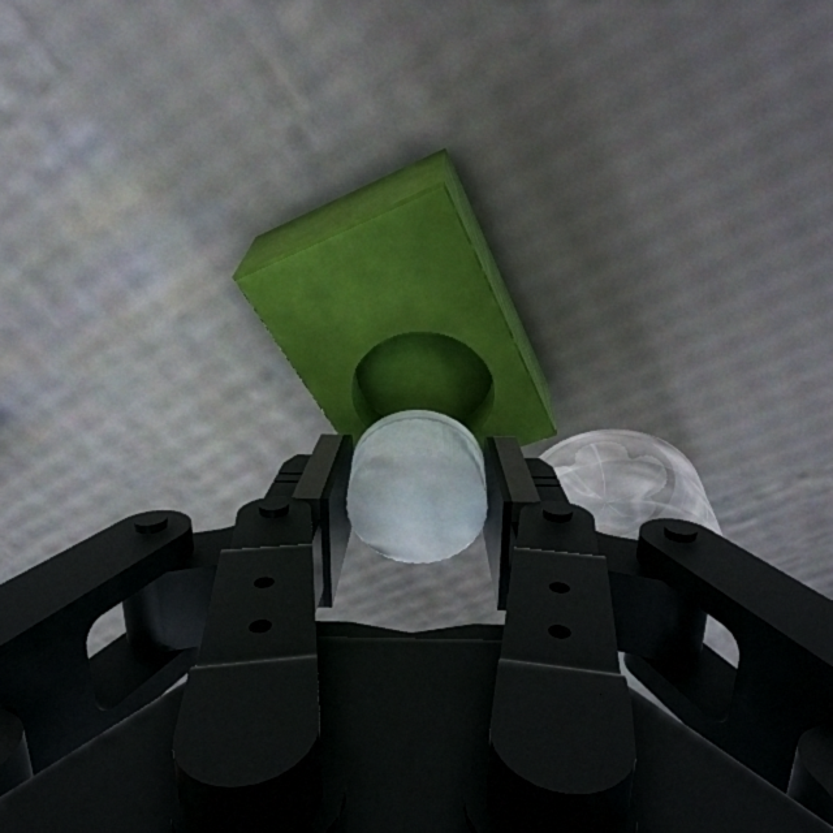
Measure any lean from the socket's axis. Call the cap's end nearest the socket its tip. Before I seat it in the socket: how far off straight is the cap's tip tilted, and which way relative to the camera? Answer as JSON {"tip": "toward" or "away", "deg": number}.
{"tip": "away", "deg": 8}

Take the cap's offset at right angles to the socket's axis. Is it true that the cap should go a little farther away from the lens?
No

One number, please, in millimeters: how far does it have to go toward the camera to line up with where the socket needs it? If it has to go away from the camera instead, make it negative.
+6.0 mm
